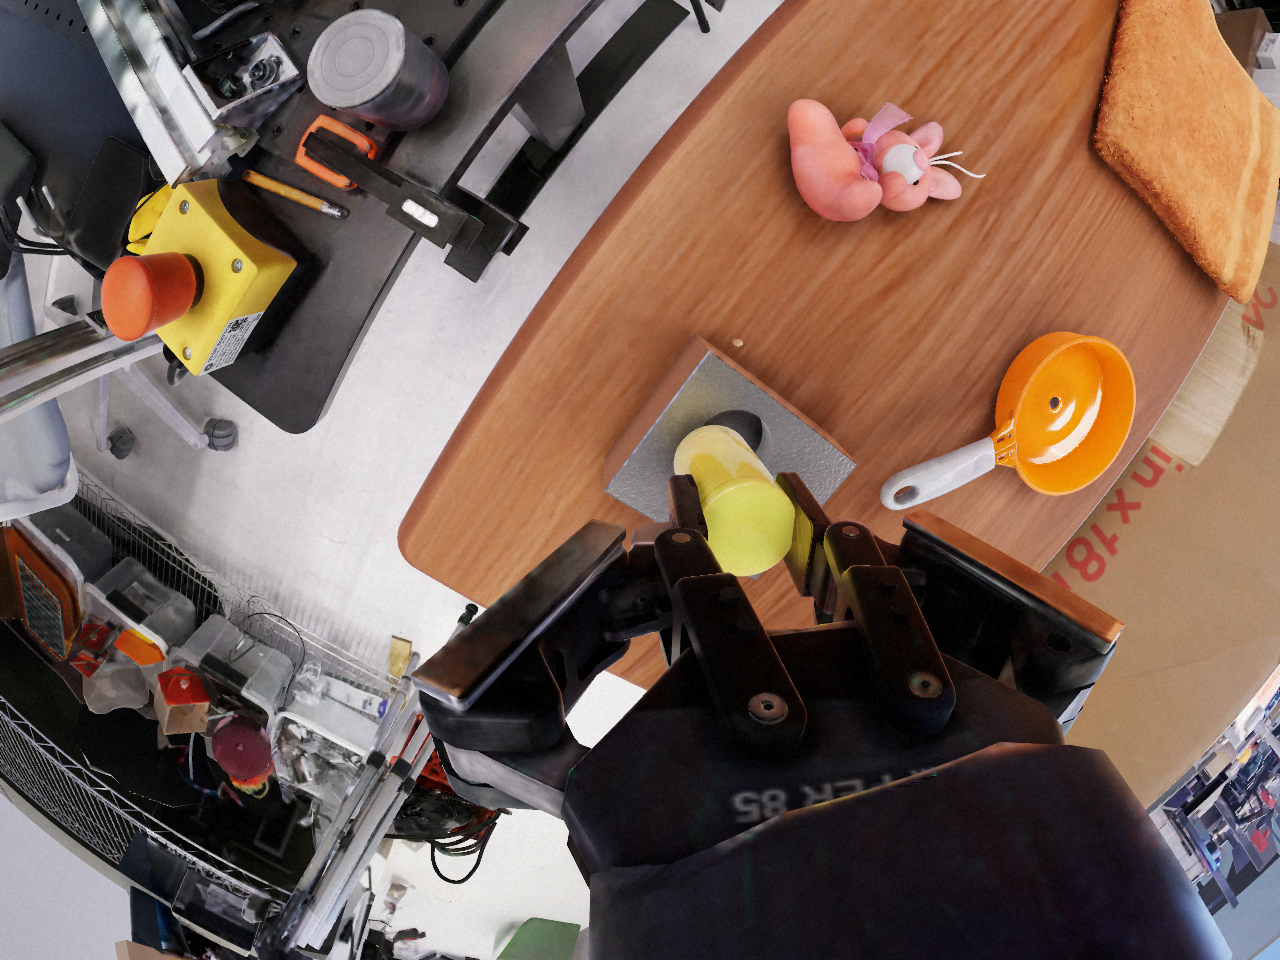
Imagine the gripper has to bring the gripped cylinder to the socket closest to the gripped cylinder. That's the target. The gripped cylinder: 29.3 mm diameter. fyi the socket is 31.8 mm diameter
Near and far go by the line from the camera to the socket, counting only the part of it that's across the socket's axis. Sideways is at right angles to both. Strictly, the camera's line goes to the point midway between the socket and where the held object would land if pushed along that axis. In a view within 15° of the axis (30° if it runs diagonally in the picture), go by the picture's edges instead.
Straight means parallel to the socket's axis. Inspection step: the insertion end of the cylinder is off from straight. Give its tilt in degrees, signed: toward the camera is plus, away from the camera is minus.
-4°

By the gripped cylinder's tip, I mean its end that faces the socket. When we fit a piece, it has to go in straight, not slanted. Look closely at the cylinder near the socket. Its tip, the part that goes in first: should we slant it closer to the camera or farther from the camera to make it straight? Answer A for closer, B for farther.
A

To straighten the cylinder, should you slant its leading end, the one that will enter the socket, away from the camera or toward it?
toward

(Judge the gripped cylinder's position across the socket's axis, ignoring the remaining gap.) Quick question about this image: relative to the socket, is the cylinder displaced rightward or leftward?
It's displaced leftward.

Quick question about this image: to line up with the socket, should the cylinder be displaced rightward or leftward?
It should be displaced rightward.

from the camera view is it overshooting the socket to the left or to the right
to the left

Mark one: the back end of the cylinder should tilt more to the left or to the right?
left
